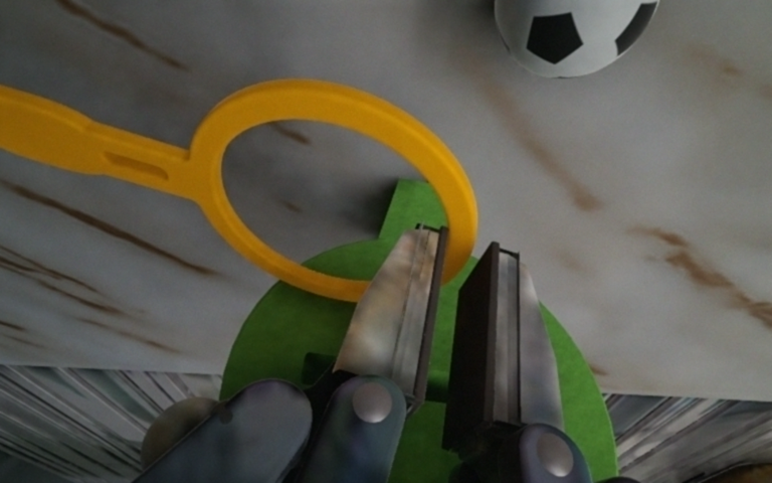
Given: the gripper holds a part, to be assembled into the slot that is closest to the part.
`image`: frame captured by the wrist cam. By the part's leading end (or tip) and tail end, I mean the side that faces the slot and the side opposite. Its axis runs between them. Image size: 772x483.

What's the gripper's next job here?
Tilt the part's tail end 5° away from the camera, pivoting on its leading end. Roll it 8° counterclockwise, as seen from its tail end. Shift the part 35 mm right and 14 mm towards the camera. Then push it straight in.
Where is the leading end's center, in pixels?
(320, 289)
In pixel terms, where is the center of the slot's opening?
(429, 384)
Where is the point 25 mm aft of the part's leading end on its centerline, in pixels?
(329, 234)
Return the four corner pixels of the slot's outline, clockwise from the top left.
(305, 351), (543, 385), (550, 417), (299, 383)
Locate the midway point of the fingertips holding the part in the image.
(455, 252)
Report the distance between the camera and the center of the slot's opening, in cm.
10.8 cm
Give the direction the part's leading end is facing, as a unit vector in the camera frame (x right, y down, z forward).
[-0.20, 0.59, 0.78]
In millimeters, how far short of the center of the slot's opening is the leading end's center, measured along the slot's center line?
0 mm
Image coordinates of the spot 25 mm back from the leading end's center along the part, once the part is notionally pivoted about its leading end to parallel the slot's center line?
(330, 228)
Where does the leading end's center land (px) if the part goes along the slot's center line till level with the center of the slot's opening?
(320, 290)
